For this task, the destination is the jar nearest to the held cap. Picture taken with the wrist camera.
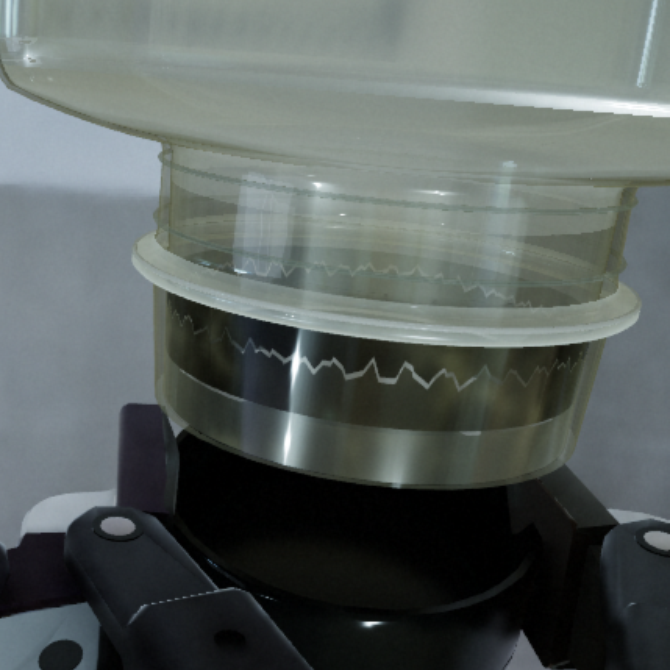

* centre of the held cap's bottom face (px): (346, 487)
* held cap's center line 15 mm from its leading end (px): (332, 570)
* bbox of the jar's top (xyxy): [155, 345, 575, 490]
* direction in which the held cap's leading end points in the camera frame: [0.06, -0.89, -0.45]
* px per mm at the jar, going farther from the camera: 2.7
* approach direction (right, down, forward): [0.07, -0.96, -0.27]
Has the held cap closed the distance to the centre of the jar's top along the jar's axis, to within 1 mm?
no
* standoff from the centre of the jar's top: 19.6 mm
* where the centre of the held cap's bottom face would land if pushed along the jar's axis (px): (363, 356)
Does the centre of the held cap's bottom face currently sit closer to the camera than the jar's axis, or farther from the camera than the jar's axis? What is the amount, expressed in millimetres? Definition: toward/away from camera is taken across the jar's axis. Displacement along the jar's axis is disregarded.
farther, 21.4 mm
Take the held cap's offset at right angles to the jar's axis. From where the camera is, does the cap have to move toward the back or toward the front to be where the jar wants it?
front
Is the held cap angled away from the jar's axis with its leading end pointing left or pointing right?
right
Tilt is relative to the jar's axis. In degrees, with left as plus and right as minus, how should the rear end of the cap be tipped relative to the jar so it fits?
-2°
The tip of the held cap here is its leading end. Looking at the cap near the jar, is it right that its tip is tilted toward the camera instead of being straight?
Yes
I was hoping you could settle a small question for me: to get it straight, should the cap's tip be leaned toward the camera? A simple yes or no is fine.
No
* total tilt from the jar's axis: 11°
